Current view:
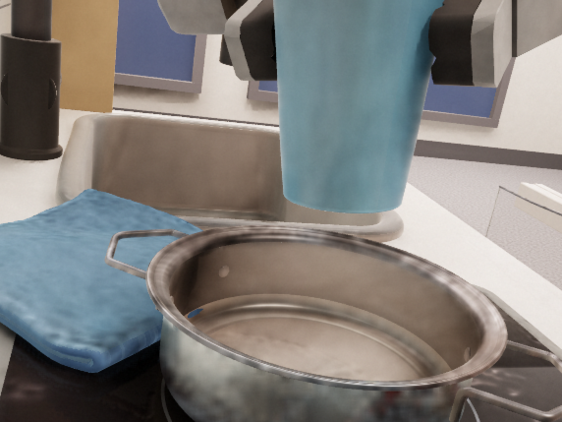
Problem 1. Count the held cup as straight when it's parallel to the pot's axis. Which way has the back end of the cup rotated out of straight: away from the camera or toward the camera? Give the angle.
Away from the camera, 2°
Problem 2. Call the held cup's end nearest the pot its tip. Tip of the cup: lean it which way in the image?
Left
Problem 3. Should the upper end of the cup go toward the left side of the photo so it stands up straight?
No
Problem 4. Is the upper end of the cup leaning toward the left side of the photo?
Yes
